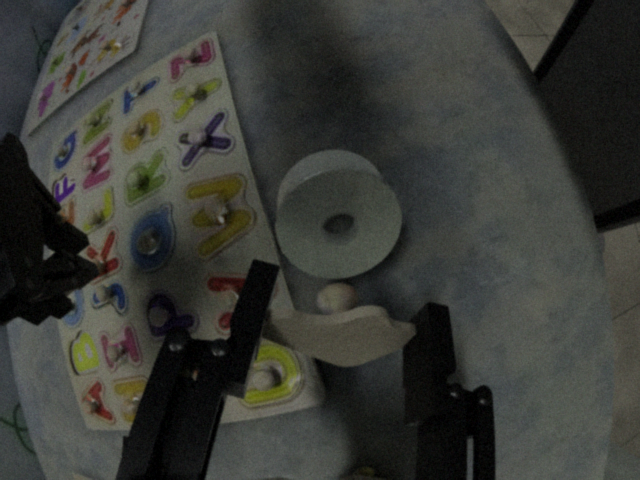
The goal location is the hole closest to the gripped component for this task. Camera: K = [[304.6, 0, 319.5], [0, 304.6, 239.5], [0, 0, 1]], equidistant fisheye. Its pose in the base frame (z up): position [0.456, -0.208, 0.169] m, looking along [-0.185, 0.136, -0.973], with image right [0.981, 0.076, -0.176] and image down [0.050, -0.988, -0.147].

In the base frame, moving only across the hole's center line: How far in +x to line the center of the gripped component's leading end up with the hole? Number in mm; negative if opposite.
5.9
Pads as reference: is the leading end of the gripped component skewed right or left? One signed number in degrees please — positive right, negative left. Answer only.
-12
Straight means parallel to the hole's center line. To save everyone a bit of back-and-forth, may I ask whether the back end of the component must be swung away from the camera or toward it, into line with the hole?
Toward
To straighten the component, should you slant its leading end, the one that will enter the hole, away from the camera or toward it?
away
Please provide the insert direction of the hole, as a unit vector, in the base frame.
[-0.26, 0.64, -0.72]
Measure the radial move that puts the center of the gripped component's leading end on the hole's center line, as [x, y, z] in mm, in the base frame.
[5.9, 1.2, -1.1]
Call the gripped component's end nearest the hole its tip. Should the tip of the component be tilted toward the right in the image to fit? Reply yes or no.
no
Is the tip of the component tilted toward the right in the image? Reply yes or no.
yes
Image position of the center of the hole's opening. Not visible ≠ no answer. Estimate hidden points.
(340, 229)
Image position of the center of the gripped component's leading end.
(336, 289)
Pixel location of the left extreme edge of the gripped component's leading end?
(318, 293)
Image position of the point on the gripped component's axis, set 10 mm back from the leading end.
(340, 318)
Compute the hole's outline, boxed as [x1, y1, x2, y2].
[321, 212, 359, 245]
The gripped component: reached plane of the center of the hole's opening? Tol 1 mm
no
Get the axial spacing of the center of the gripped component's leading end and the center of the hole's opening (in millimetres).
34.3 mm
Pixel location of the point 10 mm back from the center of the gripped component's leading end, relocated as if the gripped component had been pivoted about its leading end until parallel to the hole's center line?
(340, 313)
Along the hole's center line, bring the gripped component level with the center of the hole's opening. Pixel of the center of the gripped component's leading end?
(325, 231)
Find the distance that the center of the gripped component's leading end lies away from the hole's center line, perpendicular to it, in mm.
6.1 mm
